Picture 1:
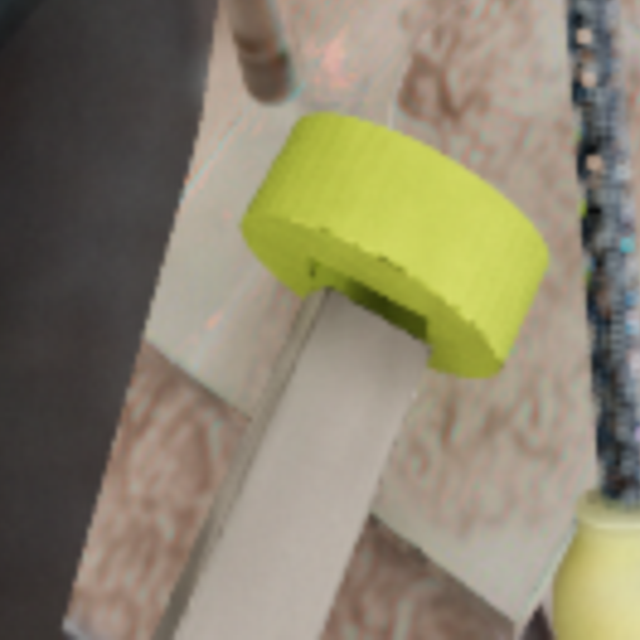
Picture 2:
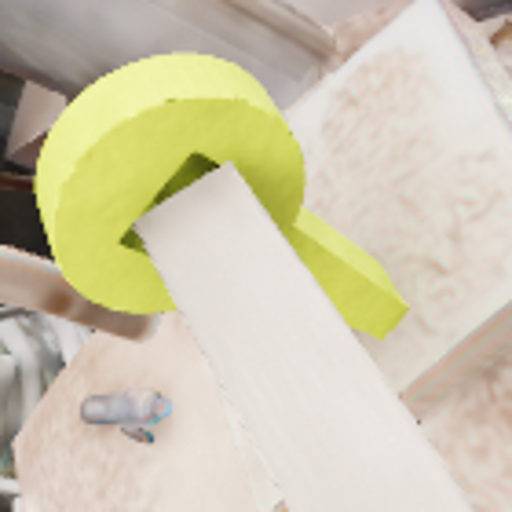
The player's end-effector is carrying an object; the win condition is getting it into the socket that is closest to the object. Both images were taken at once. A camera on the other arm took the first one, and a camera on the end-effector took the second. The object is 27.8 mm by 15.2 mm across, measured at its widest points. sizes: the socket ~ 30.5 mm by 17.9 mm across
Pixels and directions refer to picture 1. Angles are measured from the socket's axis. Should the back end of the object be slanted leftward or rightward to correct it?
It should be slanted leftward.
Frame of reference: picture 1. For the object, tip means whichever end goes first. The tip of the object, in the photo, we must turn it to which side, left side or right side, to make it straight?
right
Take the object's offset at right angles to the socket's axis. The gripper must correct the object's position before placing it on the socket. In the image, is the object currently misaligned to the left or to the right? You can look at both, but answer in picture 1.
To the right
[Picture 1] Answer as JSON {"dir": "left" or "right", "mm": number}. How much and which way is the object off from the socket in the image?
{"dir": "right", "mm": 3}
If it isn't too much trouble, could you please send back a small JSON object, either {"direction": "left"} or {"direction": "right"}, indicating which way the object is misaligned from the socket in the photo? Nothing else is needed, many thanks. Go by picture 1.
{"direction": "right"}
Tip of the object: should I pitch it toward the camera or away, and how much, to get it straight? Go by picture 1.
Toward, 2°
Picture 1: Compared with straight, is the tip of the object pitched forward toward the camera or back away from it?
The tip is pitched back away from the camera.
